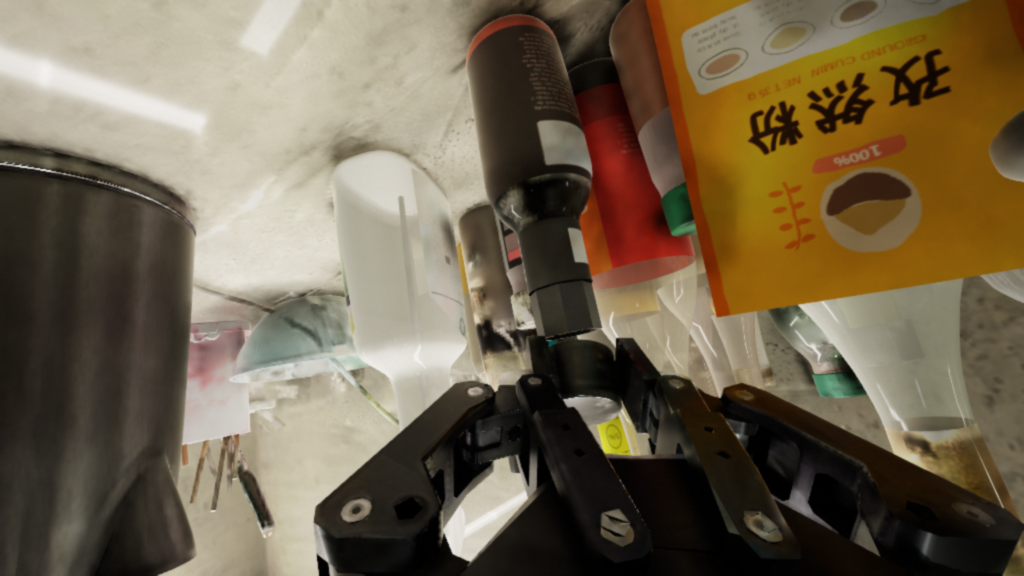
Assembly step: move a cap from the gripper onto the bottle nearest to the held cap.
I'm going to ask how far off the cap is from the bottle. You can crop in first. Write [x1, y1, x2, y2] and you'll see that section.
[510, 310, 650, 450]
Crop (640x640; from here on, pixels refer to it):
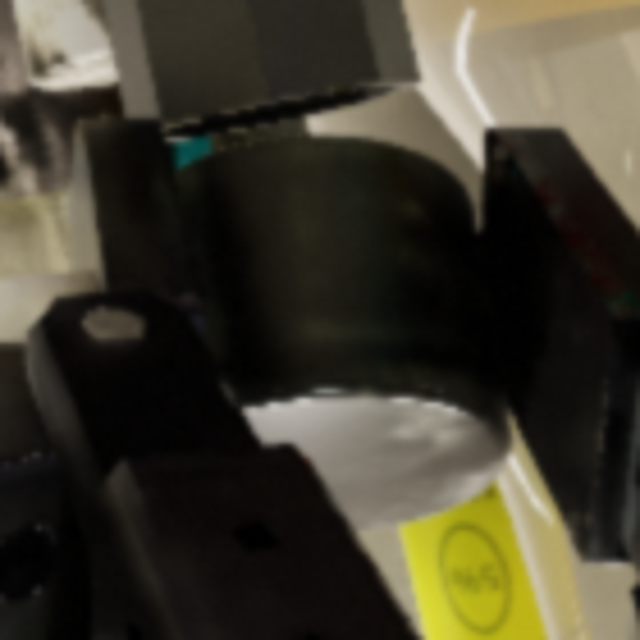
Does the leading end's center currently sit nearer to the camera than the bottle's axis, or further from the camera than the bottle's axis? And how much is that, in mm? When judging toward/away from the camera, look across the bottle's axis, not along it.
Unclear from this view: somewhere between 11.0 mm nearer and 12.0 mm further. A closer look or another angle would help.
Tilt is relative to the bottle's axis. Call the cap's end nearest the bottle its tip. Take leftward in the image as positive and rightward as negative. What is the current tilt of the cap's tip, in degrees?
-5°
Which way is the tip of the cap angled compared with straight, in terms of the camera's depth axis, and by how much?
Away from the camera, 28°
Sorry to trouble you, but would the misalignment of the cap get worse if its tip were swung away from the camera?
Yes
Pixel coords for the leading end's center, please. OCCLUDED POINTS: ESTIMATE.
(299, 225)
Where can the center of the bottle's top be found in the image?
(274, 113)
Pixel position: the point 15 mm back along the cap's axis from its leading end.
(317, 370)
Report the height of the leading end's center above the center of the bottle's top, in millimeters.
10.9
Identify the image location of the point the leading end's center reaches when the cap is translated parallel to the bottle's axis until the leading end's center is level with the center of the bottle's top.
(274, 115)
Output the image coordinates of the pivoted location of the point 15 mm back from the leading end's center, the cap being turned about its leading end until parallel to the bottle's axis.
(334, 382)
